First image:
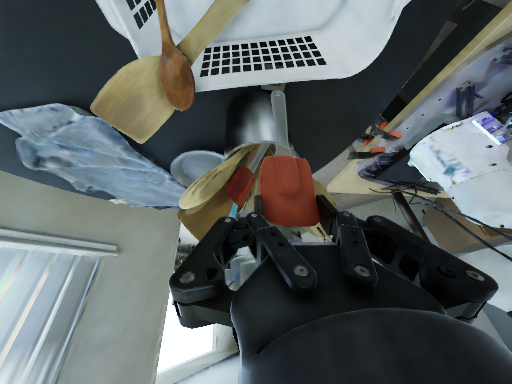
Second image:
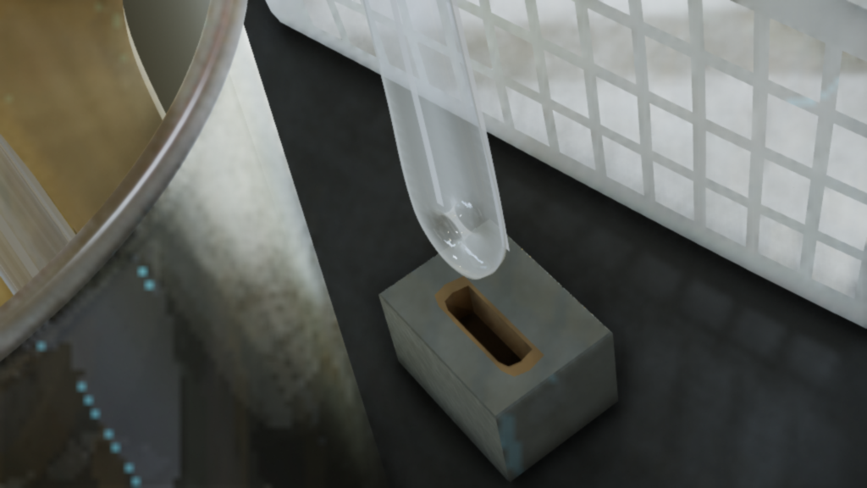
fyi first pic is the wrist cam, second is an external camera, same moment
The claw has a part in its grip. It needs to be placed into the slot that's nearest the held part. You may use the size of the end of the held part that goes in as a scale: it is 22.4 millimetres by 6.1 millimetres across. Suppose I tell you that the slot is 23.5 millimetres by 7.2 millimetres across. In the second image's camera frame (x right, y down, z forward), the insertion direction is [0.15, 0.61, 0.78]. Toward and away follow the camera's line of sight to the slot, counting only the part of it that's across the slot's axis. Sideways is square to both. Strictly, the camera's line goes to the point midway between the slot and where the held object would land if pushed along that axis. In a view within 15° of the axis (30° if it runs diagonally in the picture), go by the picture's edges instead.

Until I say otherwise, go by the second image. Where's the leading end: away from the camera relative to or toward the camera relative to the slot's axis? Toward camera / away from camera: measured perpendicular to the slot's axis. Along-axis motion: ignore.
toward
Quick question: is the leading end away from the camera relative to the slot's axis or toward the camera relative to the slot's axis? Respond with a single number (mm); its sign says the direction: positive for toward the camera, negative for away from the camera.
+1
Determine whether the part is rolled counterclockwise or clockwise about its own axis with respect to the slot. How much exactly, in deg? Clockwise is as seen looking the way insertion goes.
6 degrees counterclockwise
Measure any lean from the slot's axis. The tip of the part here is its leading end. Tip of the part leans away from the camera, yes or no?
No
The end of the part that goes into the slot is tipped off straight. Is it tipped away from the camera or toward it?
toward
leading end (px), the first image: [277, 91]
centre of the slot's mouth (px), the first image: [275, 83]
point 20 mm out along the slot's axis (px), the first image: [277, 89]
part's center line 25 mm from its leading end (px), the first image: [278, 98]
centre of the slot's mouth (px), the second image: [486, 325]
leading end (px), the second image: [467, 268]
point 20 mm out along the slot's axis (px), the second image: [474, 269]
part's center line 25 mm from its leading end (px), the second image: [447, 175]
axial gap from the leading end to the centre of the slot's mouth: 22 mm
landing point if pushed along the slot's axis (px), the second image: [480, 332]
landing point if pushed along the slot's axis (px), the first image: [275, 84]
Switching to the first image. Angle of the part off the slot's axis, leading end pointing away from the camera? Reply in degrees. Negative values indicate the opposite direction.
+6
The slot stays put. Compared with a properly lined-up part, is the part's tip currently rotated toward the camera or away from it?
The tip is rotated 6° away from the camera.
